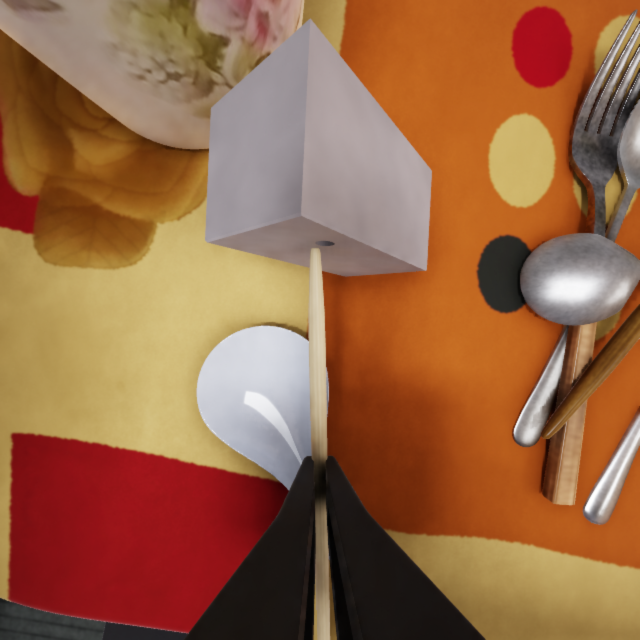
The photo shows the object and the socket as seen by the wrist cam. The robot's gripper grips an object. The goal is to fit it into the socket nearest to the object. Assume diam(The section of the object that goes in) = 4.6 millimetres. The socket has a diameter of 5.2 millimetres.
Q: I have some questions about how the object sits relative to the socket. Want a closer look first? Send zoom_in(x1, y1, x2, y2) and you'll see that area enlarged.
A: zoom_in(270, 220, 370, 320)
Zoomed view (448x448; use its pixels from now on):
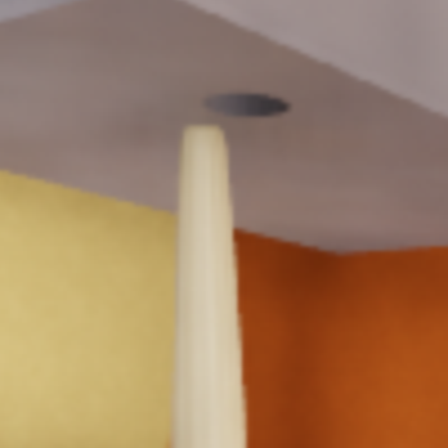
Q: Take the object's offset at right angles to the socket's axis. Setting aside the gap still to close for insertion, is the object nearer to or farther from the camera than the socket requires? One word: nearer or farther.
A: farther
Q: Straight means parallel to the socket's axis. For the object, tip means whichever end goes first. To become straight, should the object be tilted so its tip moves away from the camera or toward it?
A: It should be tilted so its tip moves away from the camera.
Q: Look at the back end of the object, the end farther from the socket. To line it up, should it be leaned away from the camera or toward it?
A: Toward it
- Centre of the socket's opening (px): (245, 105)
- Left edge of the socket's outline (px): (201, 103)
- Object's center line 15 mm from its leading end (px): (207, 366)
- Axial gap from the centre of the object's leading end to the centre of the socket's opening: 0.8 mm
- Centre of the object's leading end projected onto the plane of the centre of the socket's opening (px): (203, 112)
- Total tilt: 15.6 deg
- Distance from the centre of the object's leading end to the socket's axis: 3.3 mm
